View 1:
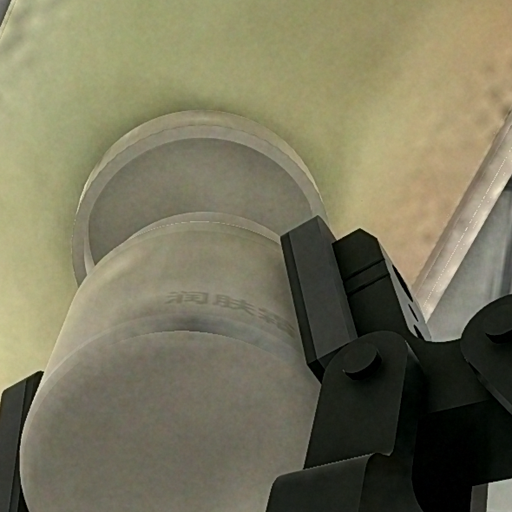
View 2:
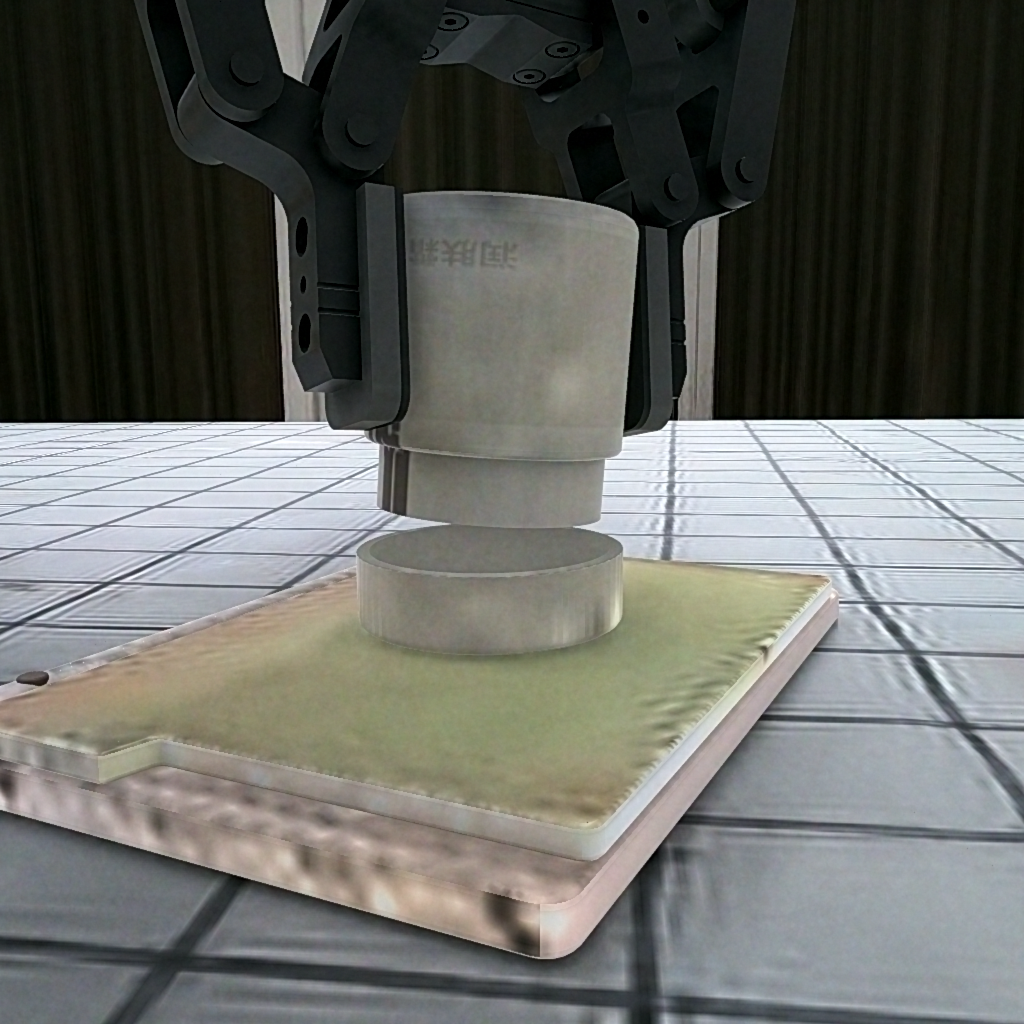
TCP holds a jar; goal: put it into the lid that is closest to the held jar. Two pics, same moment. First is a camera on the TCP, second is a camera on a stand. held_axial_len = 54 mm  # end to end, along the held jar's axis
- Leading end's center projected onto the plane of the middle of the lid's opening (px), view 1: (206,311)
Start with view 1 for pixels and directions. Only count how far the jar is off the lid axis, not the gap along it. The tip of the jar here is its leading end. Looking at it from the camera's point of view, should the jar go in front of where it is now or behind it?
front
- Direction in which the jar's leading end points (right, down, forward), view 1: [0.03, -0.39, 0.92]
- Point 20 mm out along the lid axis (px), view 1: (204,292)
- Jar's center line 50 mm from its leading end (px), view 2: (506,235)
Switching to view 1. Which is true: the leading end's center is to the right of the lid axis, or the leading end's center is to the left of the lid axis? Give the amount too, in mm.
0 mm
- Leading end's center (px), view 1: (207,321)
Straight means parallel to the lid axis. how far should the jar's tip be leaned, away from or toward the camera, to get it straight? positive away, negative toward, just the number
+1.8°
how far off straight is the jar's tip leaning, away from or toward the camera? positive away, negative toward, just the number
-1.8°
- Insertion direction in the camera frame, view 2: [0.01, 0.99, 0.17]
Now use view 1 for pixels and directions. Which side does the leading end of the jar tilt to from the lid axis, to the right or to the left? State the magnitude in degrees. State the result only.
Right, 4.4°
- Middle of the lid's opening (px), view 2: (489,546)
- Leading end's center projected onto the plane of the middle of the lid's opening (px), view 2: (489,533)
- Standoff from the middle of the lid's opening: 5 mm
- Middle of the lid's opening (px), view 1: (202,252)
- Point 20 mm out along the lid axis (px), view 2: (488,433)
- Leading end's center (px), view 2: (489,509)
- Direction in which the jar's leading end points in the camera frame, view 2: [-0.06, 0.99, 0.14]
